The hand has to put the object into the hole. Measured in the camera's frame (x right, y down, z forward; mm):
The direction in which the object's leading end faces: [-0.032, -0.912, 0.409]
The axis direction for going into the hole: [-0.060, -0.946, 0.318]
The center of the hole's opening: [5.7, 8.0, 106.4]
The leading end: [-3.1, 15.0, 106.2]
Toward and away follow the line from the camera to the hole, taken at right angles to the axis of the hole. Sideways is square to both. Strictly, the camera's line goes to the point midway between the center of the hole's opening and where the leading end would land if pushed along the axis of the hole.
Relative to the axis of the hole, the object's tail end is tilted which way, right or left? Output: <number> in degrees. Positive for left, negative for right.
1

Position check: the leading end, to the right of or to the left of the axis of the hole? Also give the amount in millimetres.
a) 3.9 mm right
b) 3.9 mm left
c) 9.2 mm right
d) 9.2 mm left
d

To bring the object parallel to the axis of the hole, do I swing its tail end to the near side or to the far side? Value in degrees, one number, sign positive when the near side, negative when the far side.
-6

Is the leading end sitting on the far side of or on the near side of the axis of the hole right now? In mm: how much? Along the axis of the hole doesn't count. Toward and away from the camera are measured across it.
1.9 mm to the far side
